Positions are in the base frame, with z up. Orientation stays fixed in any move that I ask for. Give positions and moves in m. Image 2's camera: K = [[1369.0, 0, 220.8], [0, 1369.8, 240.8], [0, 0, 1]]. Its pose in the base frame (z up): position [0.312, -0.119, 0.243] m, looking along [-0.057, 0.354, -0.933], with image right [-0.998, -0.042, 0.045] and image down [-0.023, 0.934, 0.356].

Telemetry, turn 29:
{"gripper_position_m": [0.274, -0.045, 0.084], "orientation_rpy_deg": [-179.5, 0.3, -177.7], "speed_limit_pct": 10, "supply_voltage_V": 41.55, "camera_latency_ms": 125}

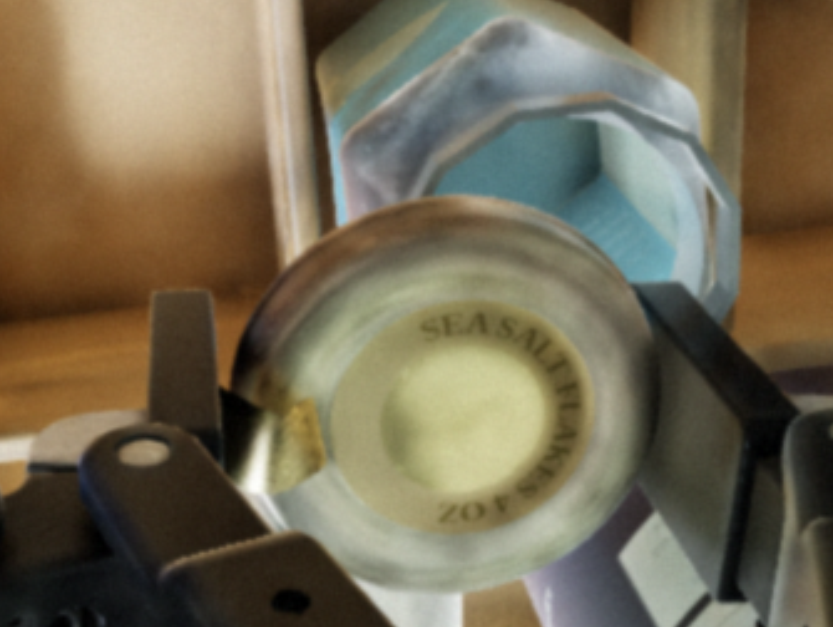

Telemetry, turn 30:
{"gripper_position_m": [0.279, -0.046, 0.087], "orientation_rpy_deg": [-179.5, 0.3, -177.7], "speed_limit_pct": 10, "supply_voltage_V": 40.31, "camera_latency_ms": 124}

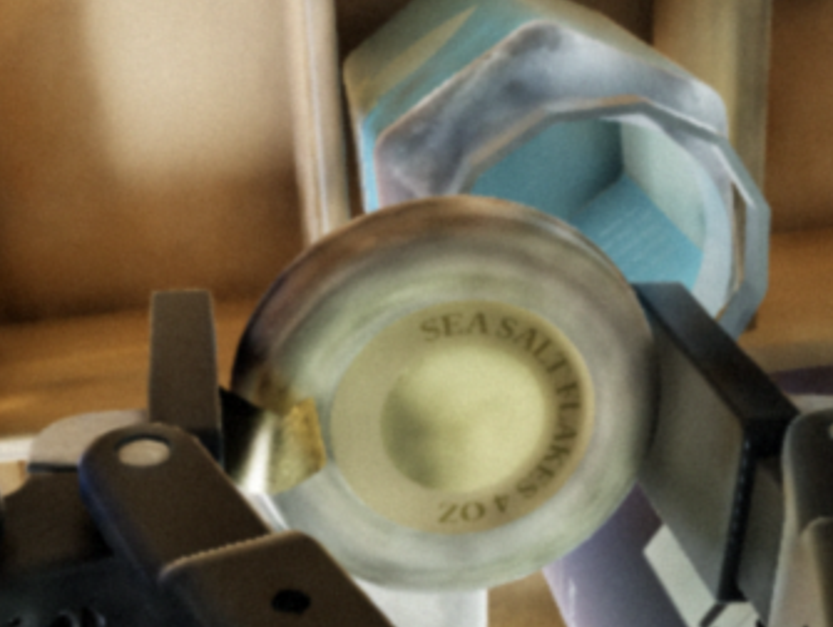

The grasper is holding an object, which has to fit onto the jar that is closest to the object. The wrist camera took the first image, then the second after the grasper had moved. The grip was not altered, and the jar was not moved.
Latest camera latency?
124 ms
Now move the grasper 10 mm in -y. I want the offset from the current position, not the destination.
[0.000, -0.010, 0.000]
